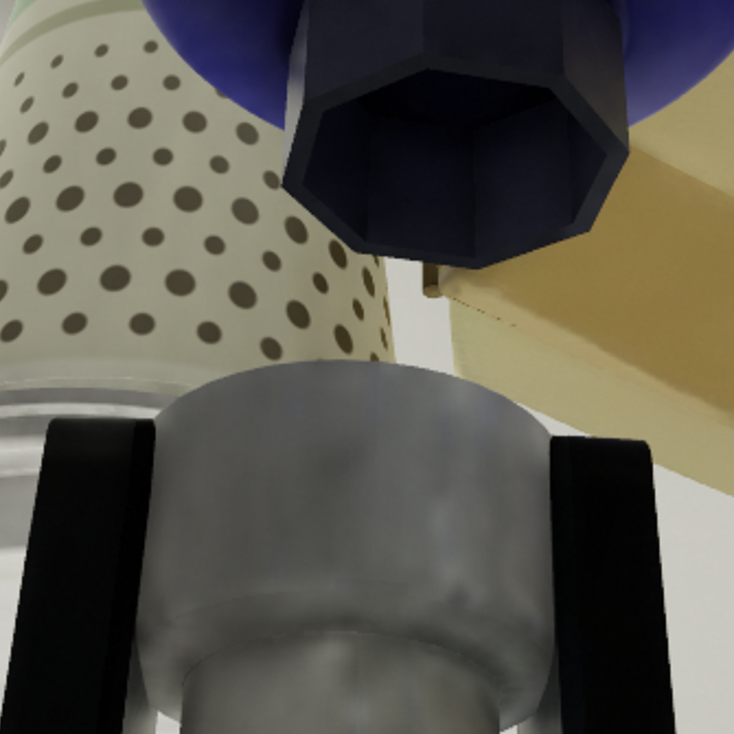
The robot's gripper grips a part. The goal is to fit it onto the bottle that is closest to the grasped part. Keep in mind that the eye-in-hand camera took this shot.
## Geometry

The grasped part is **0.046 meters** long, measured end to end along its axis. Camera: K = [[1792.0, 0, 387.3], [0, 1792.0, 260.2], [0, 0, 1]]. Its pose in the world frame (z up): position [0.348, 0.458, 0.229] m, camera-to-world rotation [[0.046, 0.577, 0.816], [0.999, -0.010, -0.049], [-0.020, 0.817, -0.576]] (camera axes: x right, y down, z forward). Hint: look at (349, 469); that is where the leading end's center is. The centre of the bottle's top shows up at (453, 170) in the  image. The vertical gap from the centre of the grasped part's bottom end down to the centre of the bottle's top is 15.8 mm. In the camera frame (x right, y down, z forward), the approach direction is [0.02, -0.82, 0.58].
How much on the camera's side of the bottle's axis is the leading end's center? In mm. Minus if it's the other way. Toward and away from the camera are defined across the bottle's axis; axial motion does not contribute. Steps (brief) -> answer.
Leading end at (349, 469), bottle at (453, 170)
Gap along the axis ≈ 15.8 mm
Pushed straight on, it lands at (356, 277)
Its miss has a component of 108.7 px further from the camera
Scale that way ≈ 8.47 px/mm
Offset = 108.7 / 8.47 = 12.8 mm
Answer: -12.8
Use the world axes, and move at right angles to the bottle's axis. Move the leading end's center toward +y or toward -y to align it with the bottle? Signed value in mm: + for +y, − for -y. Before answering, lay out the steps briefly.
Move to the right ≈ 6.6 mm, along [0.05, 1.00, 0.00]
Move further from the camera ≈ -12.8 mm, along [1.00, -0.05, 0.00]
y: 6.6 × 1.0 + -12.8 × -0.05 = 7.2 mm
Answer: 7.2
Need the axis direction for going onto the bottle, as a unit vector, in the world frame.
[0.00, 0.00, -1.00]
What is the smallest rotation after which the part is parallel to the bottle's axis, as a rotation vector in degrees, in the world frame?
[0, 0, 0]
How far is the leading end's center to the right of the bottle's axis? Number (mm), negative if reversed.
-6.6
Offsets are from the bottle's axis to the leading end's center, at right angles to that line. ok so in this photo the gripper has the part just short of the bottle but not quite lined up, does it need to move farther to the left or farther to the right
farther to the right
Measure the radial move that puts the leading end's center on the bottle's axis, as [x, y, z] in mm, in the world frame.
[-12.5, 7.2, 0.0]
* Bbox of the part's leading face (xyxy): [135, 354, 563, 563]
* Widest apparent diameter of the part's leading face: 428 px
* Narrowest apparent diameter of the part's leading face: 207 px
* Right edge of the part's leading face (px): (564, 473)
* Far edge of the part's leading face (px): (352, 563)
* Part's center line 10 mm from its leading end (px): (344, 605)
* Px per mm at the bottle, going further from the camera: 9.2
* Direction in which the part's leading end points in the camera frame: [0.02, -0.81, 0.58]
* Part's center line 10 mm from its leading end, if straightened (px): (344, 605)
